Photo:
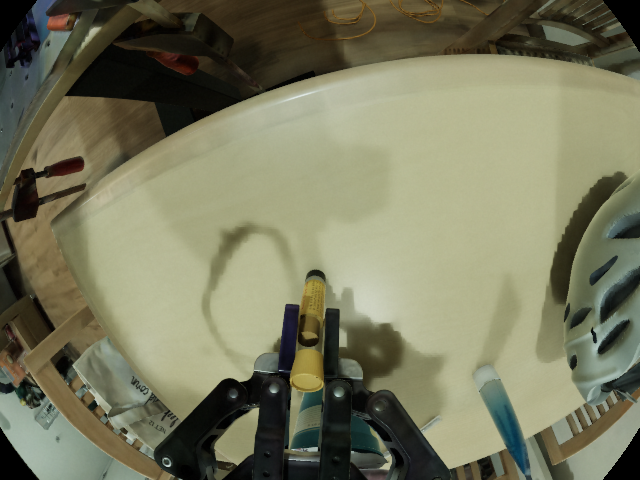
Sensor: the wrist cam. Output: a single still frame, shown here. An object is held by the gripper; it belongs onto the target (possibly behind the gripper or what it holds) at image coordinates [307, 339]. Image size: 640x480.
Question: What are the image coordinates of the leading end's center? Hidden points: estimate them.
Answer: [308, 358]
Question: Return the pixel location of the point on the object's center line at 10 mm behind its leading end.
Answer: [307, 374]
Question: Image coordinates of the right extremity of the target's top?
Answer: [318, 340]
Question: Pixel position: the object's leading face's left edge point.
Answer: [292, 356]
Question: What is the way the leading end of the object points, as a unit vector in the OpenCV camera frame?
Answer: [0.03, -0.40, 0.92]
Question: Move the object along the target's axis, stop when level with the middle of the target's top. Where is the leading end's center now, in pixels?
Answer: [310, 340]
